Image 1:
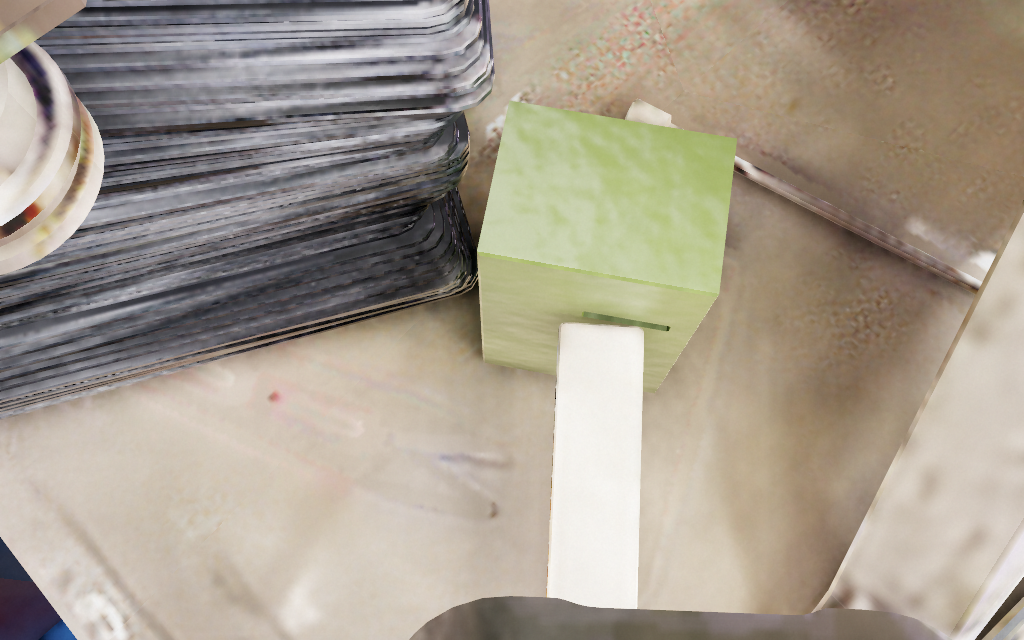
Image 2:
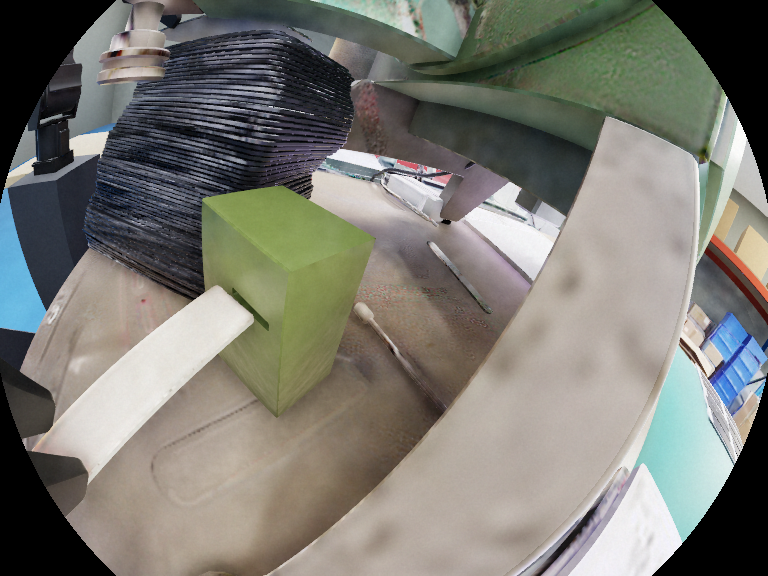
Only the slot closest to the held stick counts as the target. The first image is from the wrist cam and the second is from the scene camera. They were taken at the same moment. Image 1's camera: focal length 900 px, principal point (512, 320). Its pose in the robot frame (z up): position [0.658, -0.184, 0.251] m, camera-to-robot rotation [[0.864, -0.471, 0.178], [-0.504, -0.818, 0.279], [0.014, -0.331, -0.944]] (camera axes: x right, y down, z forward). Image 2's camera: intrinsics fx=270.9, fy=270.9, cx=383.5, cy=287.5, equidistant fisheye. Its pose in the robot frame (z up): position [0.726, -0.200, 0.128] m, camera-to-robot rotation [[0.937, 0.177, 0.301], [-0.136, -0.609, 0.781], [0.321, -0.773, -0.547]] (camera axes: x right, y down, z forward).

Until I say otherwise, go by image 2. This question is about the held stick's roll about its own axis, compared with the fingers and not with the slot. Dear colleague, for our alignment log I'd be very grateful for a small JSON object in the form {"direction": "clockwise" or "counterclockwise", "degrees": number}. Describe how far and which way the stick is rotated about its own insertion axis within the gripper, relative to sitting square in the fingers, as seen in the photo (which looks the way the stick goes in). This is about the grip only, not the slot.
{"direction": "clockwise", "degrees": 4}
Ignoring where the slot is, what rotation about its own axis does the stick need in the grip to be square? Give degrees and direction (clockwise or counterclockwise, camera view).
4° counterclockwise
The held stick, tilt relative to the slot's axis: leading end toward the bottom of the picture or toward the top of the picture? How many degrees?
up, 11 deg
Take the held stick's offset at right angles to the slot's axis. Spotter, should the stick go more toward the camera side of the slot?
Yes
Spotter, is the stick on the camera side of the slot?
No
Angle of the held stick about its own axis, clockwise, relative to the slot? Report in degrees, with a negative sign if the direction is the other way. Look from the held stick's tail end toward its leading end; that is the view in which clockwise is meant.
3
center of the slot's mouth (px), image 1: (625, 321)
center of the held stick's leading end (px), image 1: (601, 325)
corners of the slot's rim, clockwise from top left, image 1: (582, 310), (671, 326), (668, 331), (581, 316)
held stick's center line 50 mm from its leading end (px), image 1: (592, 570)
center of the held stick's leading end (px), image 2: (235, 301)
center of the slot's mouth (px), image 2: (249, 308)
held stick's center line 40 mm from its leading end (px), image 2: (130, 389)
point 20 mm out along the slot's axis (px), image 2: (189, 338)
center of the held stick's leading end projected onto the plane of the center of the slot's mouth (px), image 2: (239, 299)
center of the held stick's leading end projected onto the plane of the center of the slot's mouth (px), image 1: (602, 317)
